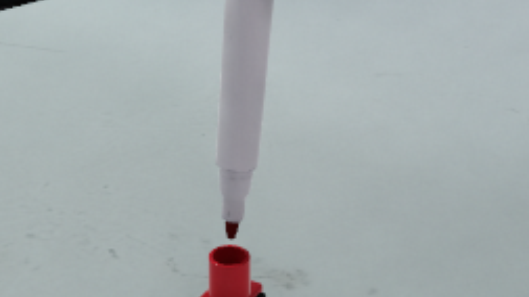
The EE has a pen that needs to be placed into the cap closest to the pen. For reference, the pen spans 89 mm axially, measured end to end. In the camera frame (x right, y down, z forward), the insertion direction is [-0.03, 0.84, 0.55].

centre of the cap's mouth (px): (229, 255)
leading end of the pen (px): (230, 238)
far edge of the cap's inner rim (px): (229, 246)
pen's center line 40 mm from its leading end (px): (244, 61)
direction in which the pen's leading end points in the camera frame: [-0.10, 0.85, 0.52]
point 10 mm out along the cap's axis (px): (228, 216)
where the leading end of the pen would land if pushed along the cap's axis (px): (231, 248)
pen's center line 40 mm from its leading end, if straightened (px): (228, 62)

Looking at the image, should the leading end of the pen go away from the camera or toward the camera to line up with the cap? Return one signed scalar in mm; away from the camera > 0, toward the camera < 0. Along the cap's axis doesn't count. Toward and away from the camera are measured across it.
-2.9

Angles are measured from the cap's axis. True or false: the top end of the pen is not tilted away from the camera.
False

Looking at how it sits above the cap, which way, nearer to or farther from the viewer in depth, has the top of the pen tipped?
Away from the viewer

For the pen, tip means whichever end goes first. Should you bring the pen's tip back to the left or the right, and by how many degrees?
The right, 5°

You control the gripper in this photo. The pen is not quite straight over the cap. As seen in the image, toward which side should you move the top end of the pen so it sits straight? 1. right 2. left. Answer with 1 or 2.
2
